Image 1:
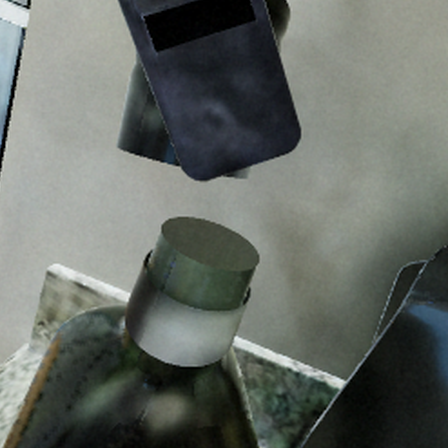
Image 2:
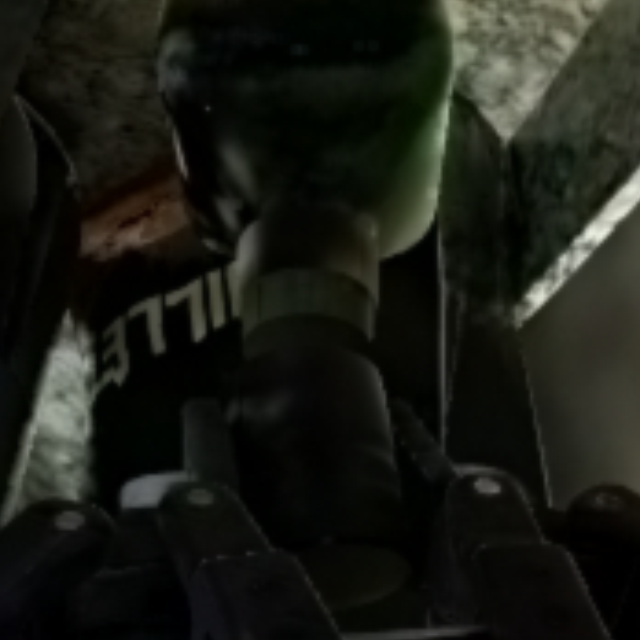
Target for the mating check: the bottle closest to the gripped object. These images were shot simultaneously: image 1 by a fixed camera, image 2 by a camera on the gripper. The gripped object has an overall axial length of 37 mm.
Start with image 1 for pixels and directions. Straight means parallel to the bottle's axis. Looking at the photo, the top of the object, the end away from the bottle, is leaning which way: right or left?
left

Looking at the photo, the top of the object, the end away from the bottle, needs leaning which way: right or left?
right

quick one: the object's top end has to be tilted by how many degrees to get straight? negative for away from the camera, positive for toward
+7°

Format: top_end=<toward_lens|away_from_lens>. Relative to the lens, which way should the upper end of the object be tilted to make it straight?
top_end=toward_lens

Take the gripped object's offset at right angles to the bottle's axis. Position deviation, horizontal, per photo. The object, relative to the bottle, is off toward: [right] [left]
Left

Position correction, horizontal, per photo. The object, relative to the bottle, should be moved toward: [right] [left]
Right

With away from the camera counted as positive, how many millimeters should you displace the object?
3.9 mm

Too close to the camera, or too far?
Too close.

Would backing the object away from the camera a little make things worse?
No
